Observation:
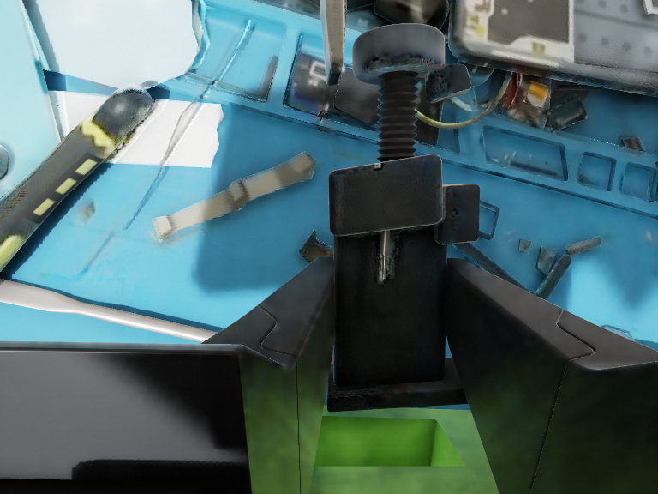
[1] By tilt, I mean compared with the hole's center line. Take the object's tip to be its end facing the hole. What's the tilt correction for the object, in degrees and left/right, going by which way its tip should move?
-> 8.1° left
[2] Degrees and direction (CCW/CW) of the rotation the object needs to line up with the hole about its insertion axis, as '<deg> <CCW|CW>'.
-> 6.7 CCW
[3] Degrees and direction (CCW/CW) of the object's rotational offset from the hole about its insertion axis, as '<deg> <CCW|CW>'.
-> 6.7 CW
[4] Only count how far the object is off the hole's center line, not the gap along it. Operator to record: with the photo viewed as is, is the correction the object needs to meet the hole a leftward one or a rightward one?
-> Leftward
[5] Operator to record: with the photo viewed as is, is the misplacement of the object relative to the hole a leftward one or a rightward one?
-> Rightward
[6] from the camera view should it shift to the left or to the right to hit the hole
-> to the left
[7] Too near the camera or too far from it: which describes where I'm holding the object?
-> Too far from it.
